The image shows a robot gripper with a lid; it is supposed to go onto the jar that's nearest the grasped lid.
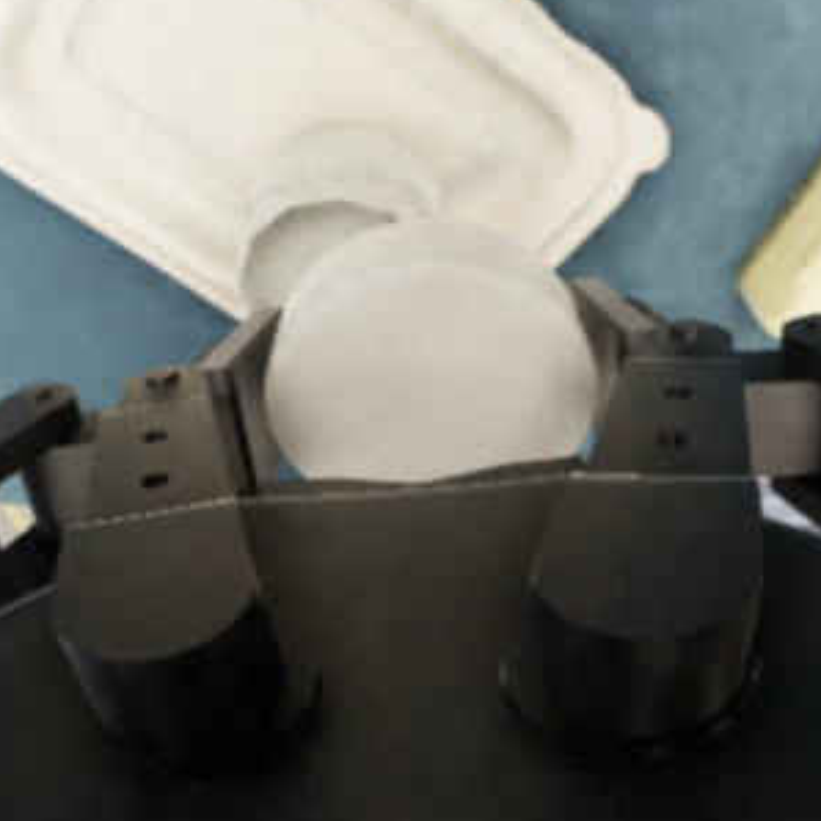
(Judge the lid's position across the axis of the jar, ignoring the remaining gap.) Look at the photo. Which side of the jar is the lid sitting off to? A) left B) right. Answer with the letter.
B
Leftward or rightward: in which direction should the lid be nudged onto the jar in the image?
Leftward
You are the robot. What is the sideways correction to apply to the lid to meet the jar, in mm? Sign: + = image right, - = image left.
-18.7 mm
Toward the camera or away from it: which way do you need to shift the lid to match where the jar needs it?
Away
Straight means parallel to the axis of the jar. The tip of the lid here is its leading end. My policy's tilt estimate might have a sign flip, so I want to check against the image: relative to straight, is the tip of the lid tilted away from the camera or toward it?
The tip is tilted away from the camera.
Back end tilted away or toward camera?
toward
